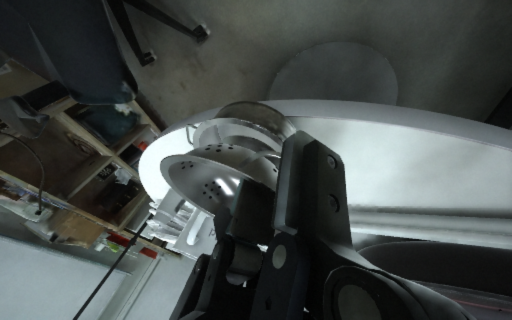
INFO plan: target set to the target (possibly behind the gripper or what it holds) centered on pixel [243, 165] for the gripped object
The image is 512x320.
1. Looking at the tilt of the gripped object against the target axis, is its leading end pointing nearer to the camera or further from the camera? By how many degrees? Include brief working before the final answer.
If it were straight, the gripped object would be seen about 54° from end-on
It's seen about 57° from end-on
Its rear end leans 57 - 54 = 3° further from the camera, so its leading end points nearer to the camera
=> Nearer, 3°
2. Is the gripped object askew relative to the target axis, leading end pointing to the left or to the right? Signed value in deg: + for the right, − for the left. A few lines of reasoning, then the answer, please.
Leading end at (251, 161)
30 mm back along its center line: (235, 193)
If it were straight, that would be at (236, 193)
The difference has a component of 1.0 px to the left
At about 1.42 px/mm, that's 1.0 / 1.42 = 0.7 mm
Its rear end leans asin(0.7 / 30) = 1° that way, so its leading end points to the right
=> +1
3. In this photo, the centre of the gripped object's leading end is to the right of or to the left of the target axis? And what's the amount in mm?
Right, 4.4 mm
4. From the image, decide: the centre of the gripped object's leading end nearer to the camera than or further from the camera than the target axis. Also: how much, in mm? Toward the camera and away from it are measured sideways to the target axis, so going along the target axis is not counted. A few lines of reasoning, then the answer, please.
Leading end at (251, 161), target at (243, 165)
Gap along the axis ≈ 4.8 mm
Pushed straight in, it lands at (253, 157)
Its miss has a component of 11.2 px nearer to the camera
Scale that way ≈ 0.68 px/mm
Offset = 11.2 / 0.68 = 16.5 mm
=> Nearer, 16.5 mm
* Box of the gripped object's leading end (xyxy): [219, 135, 285, 182]
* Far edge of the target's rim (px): (234, 186)
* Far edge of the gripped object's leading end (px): (243, 176)
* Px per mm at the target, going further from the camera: 0.6
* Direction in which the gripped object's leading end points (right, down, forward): [0.35, -0.75, 0.56]
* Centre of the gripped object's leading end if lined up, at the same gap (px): (241, 169)
